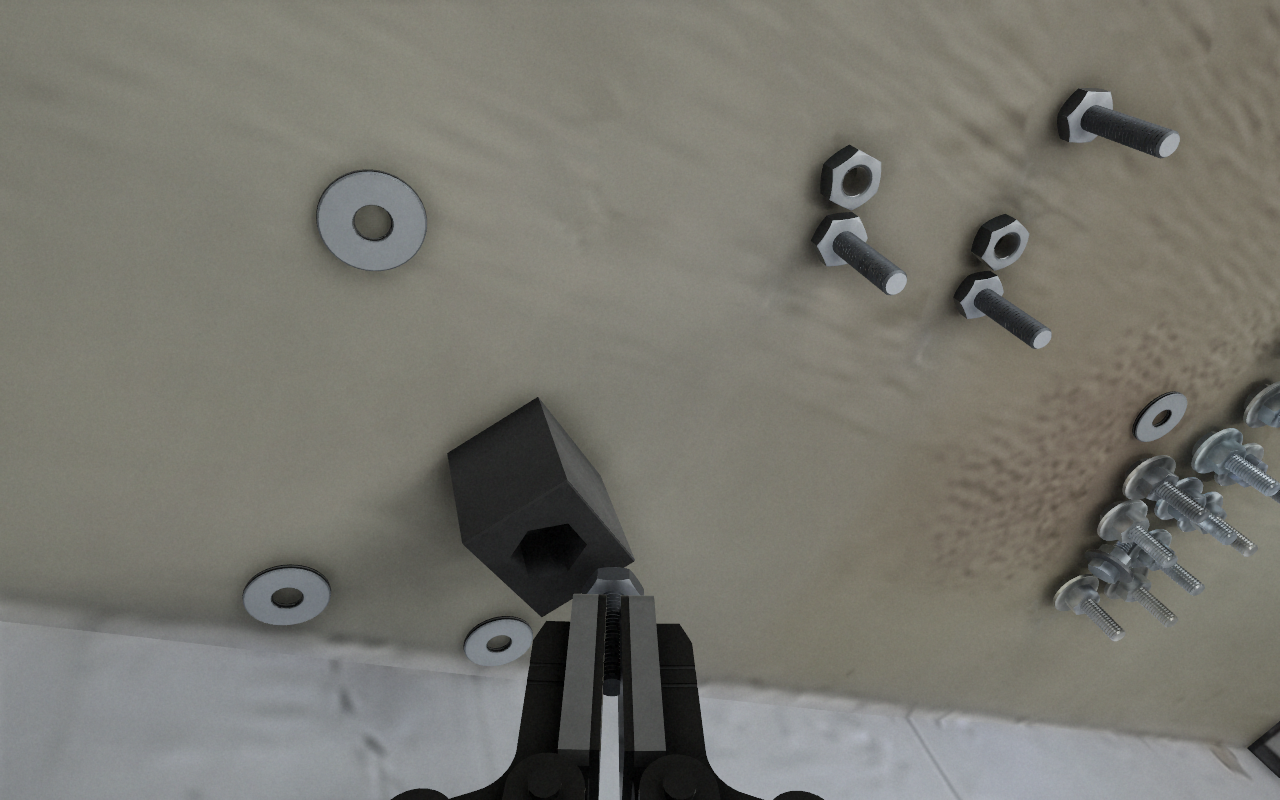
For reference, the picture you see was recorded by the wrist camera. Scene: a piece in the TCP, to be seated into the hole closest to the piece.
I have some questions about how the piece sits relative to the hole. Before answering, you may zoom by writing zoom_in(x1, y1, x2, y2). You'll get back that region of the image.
zoom_in(480, 470, 800, 790)
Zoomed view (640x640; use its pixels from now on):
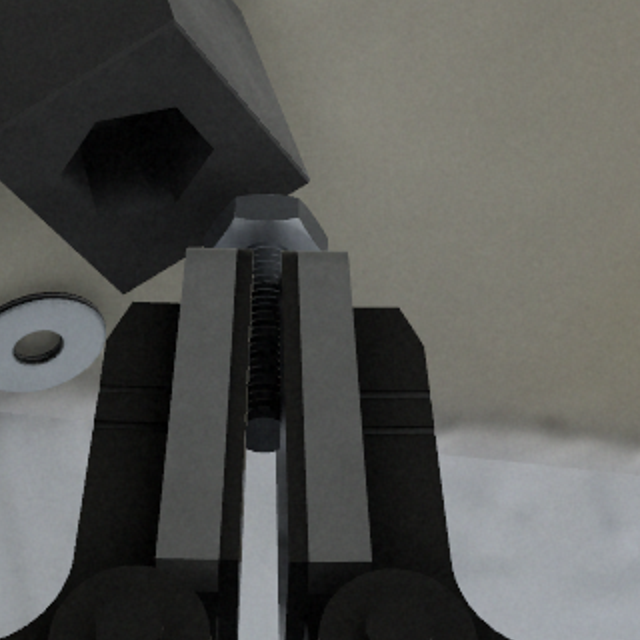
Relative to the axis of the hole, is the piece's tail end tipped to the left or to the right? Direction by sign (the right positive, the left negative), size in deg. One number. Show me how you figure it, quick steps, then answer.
Leading end at [266, 233]
20 mm back along its center line: [264, 380]
If it were straight, that would be at [320, 382]
The difference has a component of 52.8 px to the left
At about 10.26 px/mm, that's 52.8 / 10.26 = 5.1 mm
Its tail end leans asin(5.1 / 20) = 15° that way, so its leading end points to the right
Final answer: -15
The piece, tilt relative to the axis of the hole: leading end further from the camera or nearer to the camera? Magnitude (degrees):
further, 7°
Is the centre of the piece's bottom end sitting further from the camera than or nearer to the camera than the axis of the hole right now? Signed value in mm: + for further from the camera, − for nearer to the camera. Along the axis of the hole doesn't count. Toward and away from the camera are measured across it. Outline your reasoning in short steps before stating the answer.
Leading end at [266, 233], hole at [136, 164]
Gap along the axis ≈ 9.8 mm
Pushed straight in, it lands at [243, 170]
Its miss has a component of 41.1 px further from the camera
Scale that way ≈ 6.17 px/mm
Offset = 41.1 / 6.17 = 6.7 mm
Final answer: +6.7
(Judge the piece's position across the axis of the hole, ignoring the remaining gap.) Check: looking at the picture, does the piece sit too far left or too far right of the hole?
Too far right
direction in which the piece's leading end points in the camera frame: [-0.02, -0.51, 0.86]
